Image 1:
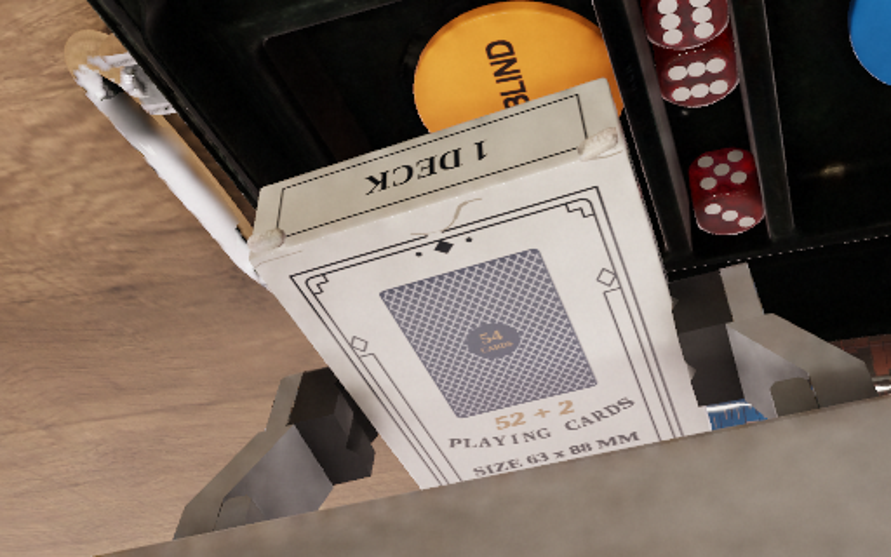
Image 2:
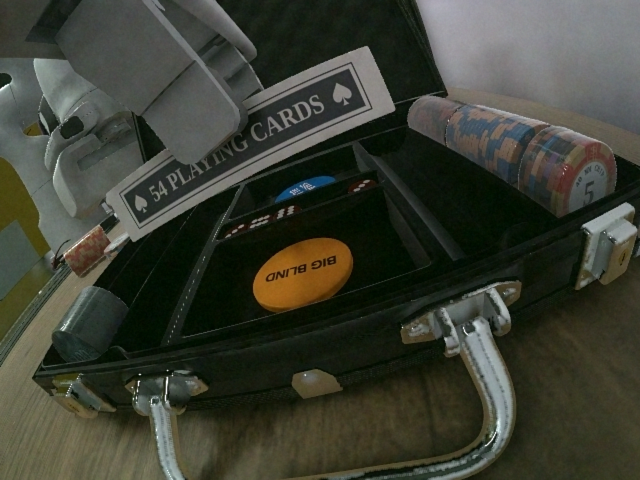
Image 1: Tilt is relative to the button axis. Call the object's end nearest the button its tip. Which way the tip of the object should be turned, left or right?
It should be turned to the right.
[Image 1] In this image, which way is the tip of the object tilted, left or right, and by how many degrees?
Left, 5 degrees
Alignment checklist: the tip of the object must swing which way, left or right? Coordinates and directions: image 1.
right
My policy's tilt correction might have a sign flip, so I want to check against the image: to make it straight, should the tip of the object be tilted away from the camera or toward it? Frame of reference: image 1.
The tip should be tilted toward the camera.
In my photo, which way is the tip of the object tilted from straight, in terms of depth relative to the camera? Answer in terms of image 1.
Away from the camera
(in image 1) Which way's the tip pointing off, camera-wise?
Away from the camera.
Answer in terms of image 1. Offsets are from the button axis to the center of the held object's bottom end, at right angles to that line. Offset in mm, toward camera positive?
-6 mm
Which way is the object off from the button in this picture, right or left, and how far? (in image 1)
Left, 2 mm
